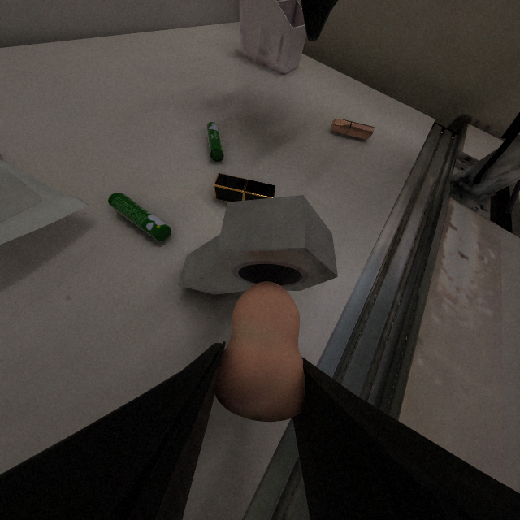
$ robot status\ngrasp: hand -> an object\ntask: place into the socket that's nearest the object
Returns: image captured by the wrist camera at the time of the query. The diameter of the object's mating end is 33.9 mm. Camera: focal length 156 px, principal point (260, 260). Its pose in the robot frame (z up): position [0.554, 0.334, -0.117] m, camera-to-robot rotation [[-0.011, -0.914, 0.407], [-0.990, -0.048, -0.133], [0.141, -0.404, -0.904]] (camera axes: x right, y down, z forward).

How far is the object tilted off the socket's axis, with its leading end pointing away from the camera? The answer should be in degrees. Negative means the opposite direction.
0

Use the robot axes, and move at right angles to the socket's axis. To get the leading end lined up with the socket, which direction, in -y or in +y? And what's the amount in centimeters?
-y, 0.1 cm

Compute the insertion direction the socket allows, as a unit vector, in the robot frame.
[1.00, -0.09, 0.00]

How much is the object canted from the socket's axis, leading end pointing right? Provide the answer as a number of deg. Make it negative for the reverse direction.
0

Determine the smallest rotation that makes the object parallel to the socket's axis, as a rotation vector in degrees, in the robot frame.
[0, 0, 0]

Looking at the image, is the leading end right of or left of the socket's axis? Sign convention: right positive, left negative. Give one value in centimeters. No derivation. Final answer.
0.0

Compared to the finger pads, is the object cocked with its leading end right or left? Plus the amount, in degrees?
Left, 2°

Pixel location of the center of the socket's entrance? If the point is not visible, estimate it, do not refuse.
(269, 276)

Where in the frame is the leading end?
(268, 281)

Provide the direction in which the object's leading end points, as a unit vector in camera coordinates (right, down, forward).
[0.09, -0.90, 0.42]

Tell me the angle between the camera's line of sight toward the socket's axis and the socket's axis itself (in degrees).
71°

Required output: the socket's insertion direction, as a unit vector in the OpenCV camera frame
[0.08, -0.90, 0.42]

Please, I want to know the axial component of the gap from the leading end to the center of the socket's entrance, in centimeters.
0.4 cm

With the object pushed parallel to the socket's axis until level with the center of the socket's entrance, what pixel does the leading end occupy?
(268, 275)

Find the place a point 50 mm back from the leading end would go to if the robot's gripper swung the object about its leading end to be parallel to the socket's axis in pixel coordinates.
(261, 392)

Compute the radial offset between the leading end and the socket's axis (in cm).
0.2 cm
